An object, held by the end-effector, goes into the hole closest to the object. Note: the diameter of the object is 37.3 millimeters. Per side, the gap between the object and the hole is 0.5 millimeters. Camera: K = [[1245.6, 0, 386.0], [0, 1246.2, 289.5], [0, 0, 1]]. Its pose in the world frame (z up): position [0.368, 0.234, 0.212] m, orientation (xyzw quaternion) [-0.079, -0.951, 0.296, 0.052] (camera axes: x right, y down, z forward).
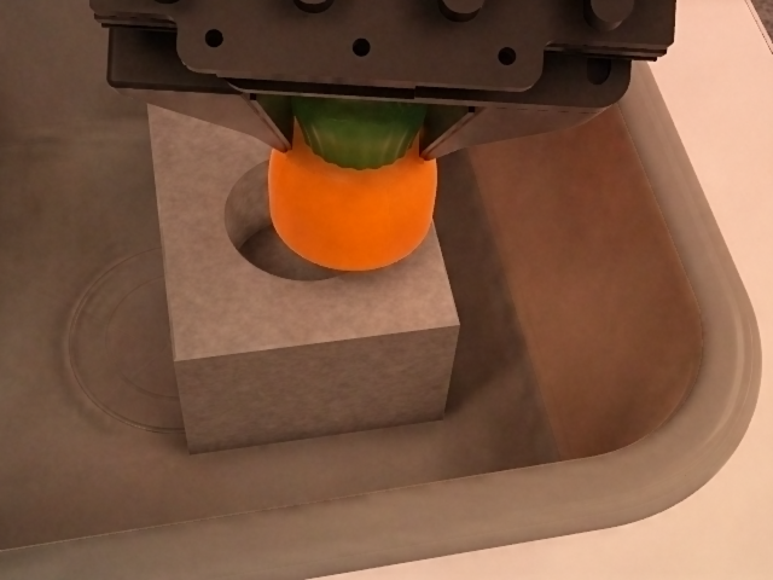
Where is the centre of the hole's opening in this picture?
(305, 214)
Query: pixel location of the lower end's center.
(351, 211)
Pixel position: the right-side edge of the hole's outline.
(387, 216)
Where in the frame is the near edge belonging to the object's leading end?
(350, 272)
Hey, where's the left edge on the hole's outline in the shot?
(223, 212)
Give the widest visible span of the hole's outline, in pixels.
162 px
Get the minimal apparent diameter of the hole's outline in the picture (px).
128 px
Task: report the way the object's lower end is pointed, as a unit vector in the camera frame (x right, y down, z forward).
[-0.05, 0.64, 0.76]
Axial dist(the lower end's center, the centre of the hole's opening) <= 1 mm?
no
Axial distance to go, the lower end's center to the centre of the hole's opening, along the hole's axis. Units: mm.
8.4 mm
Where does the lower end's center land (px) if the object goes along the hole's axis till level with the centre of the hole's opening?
(350, 233)
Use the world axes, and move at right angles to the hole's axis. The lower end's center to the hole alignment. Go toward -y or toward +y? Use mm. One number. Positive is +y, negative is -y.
-7.0
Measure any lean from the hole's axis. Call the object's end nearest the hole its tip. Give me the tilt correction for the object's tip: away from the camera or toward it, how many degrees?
Away from the camera, 5°
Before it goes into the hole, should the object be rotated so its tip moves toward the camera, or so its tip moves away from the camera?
It should be rotated so its tip moves away from the camera.
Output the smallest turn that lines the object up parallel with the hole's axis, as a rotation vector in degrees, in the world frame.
[-5, 1, 0]
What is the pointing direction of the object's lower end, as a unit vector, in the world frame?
[0.02, 0.09, -1.00]
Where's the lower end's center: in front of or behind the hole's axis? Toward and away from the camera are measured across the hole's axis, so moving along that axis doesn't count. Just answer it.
in front
